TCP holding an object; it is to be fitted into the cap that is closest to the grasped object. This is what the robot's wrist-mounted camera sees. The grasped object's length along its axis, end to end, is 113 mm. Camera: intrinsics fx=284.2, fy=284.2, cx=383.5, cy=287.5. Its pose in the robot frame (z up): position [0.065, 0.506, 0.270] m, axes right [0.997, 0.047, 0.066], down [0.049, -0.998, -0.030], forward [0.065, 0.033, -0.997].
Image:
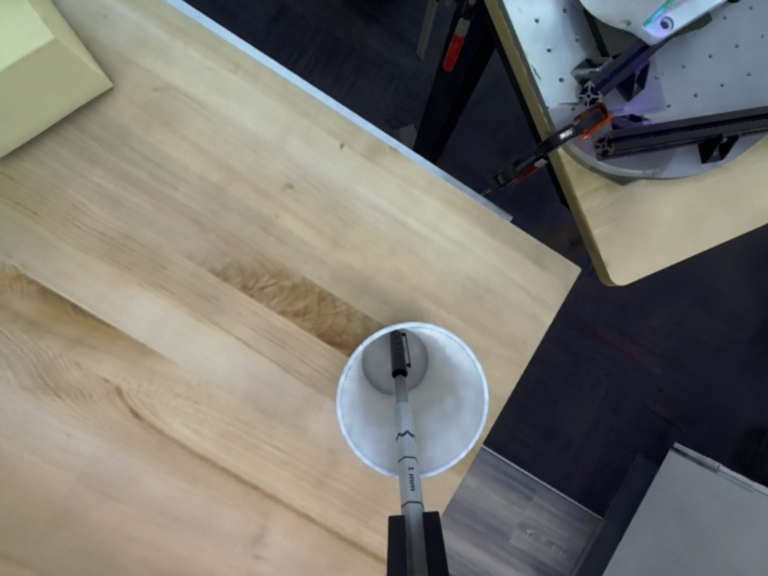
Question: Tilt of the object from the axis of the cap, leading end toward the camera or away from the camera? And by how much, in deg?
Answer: 7 degrees away

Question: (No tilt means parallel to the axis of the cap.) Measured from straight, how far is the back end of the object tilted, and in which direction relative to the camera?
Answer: 7°, toward the camera

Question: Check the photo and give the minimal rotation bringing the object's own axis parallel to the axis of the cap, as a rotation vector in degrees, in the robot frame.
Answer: [7, 1, 1]

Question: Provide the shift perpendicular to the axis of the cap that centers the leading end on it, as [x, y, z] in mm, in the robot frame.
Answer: [-0.3, 2.4, 1.5]

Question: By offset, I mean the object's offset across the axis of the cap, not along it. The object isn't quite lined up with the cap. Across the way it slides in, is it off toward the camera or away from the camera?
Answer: away

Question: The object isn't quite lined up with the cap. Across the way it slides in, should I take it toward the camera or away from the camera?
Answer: toward
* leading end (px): (400, 379)
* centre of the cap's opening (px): (399, 374)
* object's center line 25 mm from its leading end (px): (402, 406)
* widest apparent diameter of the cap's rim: 14 px
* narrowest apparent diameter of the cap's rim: 10 px
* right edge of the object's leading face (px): (406, 379)
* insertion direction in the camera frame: [-0.03, -0.51, 0.86]
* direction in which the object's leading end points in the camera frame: [-0.02, -0.40, 0.91]
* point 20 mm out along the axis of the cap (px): (402, 396)
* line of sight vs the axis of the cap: 48 degrees
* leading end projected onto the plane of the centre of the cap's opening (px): (399, 377)
